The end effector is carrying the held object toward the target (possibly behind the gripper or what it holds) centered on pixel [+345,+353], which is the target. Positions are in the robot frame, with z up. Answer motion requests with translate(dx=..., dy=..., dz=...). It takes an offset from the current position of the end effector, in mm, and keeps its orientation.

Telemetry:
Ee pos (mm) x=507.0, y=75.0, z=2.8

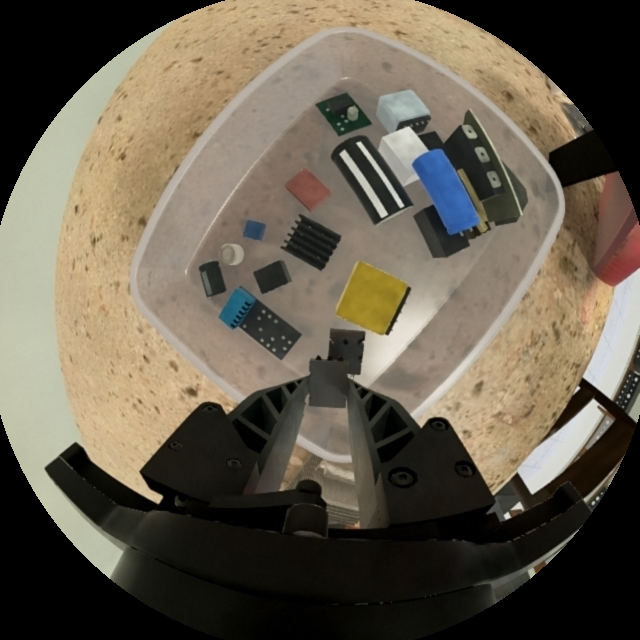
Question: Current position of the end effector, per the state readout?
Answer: x=507.0, y=75.0, z=2.8
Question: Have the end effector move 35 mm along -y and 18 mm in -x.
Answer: translate(dx=-18.0, dy=-35.0, dz=0.0)
